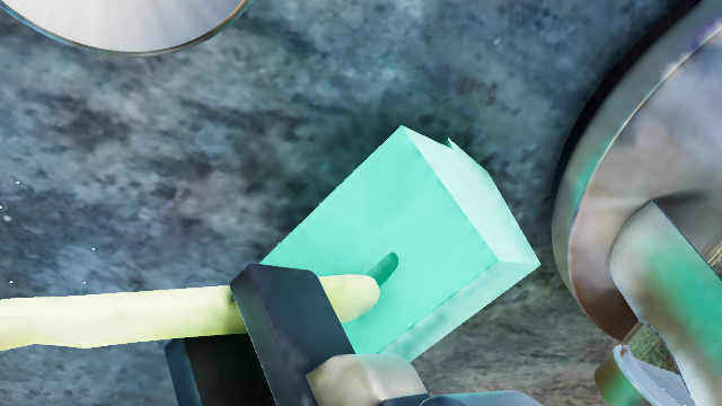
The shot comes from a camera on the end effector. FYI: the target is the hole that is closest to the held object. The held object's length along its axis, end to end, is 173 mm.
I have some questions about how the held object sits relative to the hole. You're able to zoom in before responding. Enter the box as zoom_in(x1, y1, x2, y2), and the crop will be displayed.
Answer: zoom_in(130, 46, 490, 406)
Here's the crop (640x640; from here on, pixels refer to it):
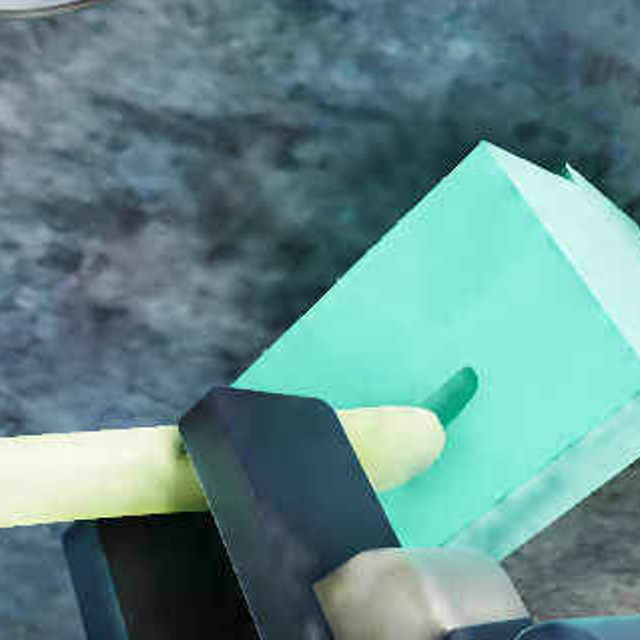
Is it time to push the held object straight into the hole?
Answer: Not yet. Swing the held object's back end 3.2° to the near side, pivoting on its leading end. Move the held object 6 mm toward the top of the picture and 1 mm to the far side. Then push it straight in.
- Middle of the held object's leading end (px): (424, 454)
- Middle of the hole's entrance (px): (430, 418)
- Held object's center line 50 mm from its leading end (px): (187, 477)
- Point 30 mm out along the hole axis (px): (317, 417)
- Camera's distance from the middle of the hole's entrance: 16.8 cm
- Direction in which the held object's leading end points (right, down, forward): [0.60, 0.08, 0.79]
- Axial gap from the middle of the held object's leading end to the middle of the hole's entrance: 3 mm
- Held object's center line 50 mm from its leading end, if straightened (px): (202, 464)
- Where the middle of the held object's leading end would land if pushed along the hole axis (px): (433, 453)
